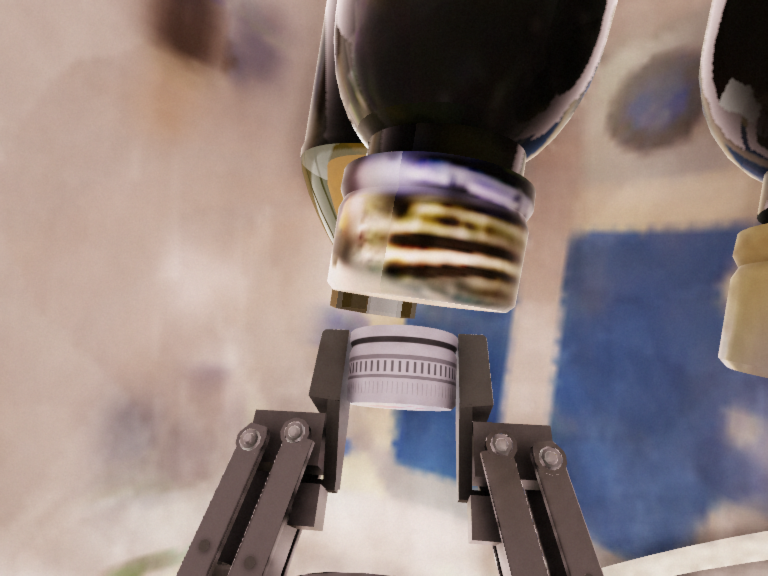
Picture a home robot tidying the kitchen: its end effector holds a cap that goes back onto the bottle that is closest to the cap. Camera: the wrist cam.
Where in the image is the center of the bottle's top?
[372, 312]

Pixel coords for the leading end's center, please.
[403, 337]

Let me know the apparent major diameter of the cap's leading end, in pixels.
106 px

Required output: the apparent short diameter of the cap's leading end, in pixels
23 px

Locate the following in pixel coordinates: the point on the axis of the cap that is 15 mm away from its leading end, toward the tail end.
[401, 393]

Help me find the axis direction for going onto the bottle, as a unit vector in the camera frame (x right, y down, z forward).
[0.16, -0.99, 0.01]

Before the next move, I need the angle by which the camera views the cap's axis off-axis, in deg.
77.9°

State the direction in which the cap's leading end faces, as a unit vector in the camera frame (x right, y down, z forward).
[0.06, -0.95, 0.32]

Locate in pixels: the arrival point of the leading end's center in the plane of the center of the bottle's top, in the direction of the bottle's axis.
[407, 318]

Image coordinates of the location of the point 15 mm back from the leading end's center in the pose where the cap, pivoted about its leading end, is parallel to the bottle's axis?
[395, 391]

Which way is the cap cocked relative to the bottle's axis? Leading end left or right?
Left

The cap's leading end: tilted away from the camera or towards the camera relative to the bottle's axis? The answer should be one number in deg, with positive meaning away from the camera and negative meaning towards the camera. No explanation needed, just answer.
17.9

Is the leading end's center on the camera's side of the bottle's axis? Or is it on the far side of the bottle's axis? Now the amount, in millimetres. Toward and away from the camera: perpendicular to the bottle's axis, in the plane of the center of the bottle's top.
Unclear from this view: probably between 8.0 mm to the camera's side and 10.0 mm to the far side. A closer look or another angle would help.
